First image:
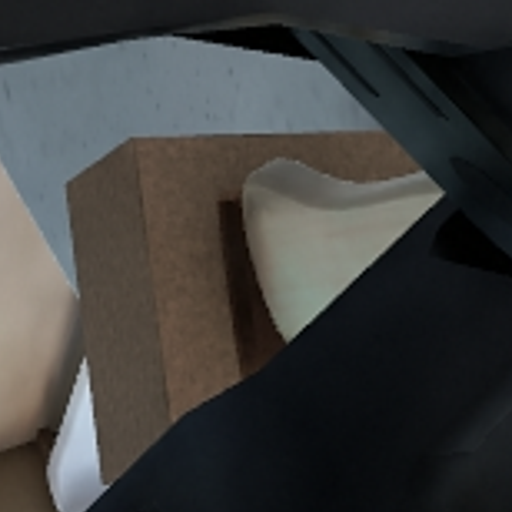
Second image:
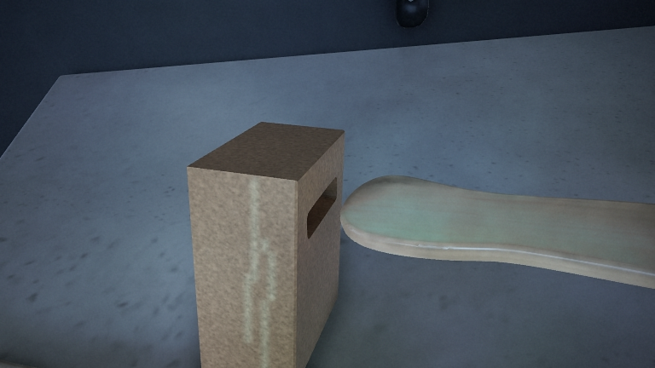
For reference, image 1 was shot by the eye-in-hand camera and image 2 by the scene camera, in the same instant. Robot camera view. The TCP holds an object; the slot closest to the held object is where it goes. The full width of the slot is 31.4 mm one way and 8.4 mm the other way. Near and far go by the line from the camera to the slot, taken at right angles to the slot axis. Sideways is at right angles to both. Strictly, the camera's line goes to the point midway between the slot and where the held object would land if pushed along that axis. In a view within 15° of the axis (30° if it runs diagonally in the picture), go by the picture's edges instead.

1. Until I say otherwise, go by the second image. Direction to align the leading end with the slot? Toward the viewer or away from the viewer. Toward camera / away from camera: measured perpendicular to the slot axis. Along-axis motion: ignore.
toward
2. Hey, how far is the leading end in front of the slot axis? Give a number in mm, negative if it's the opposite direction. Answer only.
-2.6
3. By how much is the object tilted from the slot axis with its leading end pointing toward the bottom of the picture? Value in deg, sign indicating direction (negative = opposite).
1.7
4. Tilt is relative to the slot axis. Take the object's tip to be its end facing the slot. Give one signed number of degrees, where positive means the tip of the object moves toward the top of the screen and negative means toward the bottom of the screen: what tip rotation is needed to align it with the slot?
1.7
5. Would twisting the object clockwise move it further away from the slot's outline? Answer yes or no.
No
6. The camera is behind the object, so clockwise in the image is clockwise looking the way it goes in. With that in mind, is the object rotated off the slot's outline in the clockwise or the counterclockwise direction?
It's rotated off in the counterclockwise direction.
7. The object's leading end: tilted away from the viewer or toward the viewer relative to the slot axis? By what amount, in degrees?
15.6° away
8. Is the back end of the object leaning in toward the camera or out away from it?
toward
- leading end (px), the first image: (269, 259)
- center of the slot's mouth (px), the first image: (253, 288)
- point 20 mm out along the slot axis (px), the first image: (313, 258)
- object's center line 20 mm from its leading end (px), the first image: (315, 263)
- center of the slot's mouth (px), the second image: (323, 205)
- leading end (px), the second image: (348, 204)
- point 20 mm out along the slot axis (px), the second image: (393, 214)
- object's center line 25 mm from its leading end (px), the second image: (433, 212)
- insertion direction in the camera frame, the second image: [-0.96, -0.12, 0.24]
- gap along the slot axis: 6.4 mm
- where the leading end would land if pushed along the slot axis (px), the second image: (326, 201)
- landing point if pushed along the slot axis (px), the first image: (250, 268)
